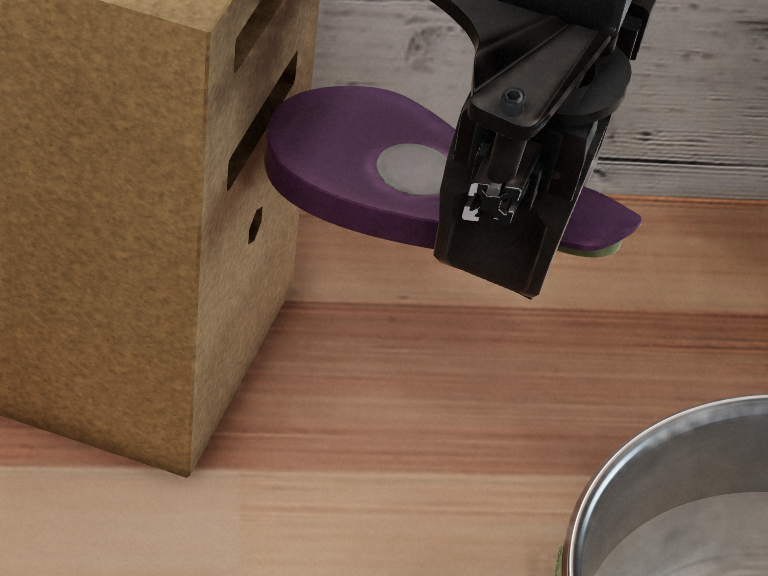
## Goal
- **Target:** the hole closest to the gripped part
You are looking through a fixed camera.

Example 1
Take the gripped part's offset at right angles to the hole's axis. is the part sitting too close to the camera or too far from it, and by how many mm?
too far from the camera, 2.0 mm
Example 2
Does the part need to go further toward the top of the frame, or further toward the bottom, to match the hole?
Further toward the top
